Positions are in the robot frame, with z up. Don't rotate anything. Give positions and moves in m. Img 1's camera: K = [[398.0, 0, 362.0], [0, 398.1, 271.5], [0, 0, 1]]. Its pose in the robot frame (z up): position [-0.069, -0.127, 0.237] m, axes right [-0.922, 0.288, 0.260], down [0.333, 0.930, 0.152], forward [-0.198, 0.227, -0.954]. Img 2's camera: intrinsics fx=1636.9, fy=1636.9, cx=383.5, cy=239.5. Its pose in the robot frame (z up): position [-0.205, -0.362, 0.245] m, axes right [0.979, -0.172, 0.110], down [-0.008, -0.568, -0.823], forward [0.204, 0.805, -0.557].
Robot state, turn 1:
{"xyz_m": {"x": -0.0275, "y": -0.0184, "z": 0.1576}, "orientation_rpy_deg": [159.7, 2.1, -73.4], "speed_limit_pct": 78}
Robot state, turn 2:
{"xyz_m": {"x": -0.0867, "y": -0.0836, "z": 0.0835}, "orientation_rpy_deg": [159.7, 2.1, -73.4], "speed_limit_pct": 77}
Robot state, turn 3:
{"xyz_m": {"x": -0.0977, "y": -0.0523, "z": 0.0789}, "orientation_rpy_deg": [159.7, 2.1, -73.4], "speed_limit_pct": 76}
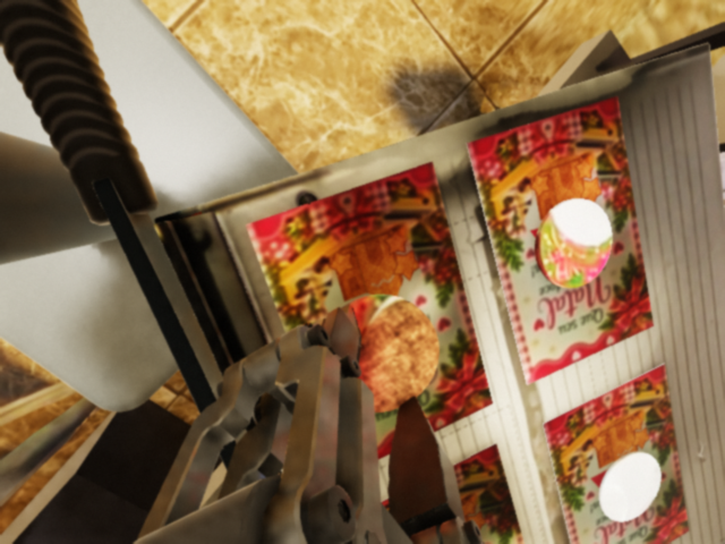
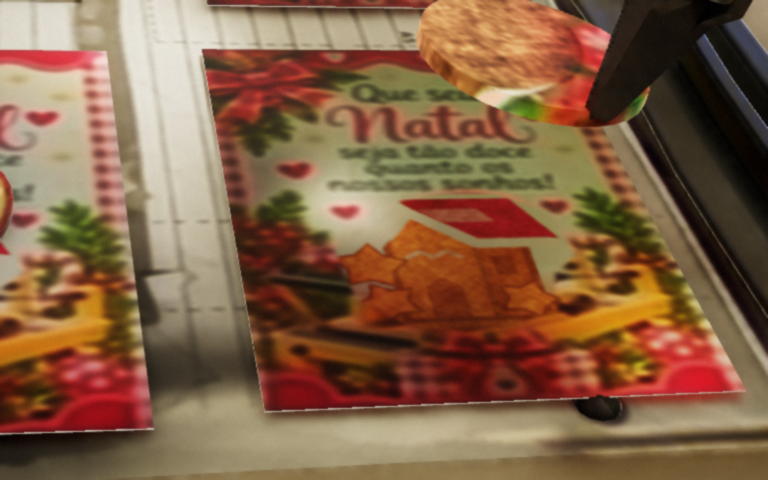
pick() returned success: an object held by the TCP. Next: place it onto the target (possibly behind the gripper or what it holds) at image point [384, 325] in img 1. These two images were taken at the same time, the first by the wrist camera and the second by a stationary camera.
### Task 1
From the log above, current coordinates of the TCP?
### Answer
{"x": -0.0977, "y": -0.0523, "z": 0.0789}

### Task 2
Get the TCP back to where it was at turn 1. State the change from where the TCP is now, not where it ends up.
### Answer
{"x": 0.0702, "y": 0.0339, "z": 0.0787}

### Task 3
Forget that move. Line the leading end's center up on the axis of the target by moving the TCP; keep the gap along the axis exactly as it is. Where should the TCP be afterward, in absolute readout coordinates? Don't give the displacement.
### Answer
{"x": -0.1125, "y": -0.0478, "z": 0.0789}
